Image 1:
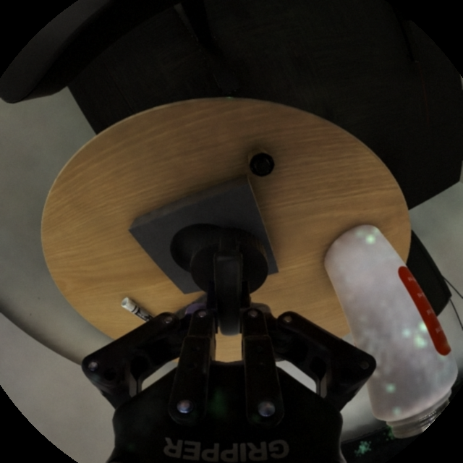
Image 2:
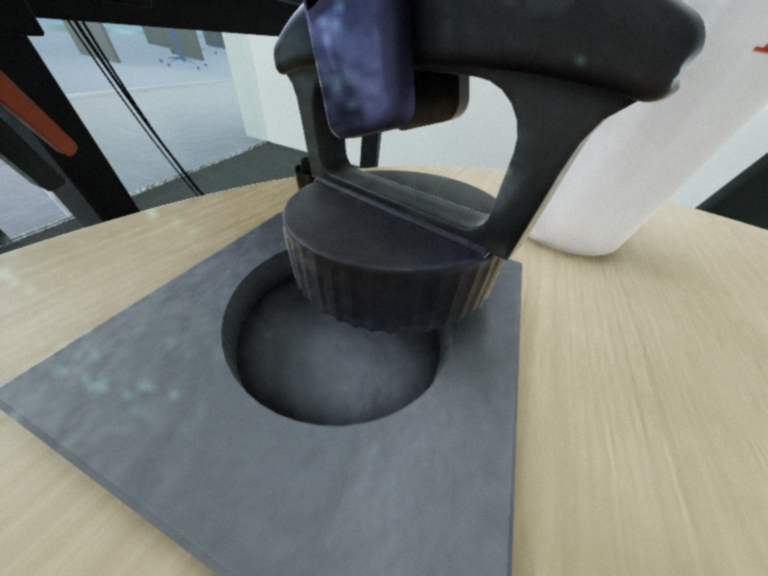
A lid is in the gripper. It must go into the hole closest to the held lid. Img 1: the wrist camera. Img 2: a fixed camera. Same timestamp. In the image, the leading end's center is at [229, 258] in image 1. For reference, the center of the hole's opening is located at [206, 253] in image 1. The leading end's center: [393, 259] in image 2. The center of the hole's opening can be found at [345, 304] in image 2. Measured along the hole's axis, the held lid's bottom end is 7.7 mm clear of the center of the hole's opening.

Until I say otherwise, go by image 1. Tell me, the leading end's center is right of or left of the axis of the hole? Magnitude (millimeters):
Right, 22 mm

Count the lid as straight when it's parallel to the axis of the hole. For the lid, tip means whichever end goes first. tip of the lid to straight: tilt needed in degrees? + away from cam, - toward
-8°

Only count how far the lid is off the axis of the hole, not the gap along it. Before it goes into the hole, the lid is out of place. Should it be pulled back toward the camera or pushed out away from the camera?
Pushed out

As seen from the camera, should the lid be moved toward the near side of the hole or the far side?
far

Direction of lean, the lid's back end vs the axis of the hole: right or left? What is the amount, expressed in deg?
Left, 1°
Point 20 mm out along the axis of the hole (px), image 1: [204, 269]
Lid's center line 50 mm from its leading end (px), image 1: [228, 299]
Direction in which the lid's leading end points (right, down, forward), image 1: [-0.01, -0.50, 0.86]
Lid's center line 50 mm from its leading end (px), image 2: [404, 78]
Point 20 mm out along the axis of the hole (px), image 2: [347, 259]
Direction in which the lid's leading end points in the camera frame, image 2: [-0.03, 0.74, 0.67]
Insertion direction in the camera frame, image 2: [-0.13, 0.68, 0.72]
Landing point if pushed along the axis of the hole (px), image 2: [389, 274]
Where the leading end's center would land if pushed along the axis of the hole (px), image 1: [229, 252]
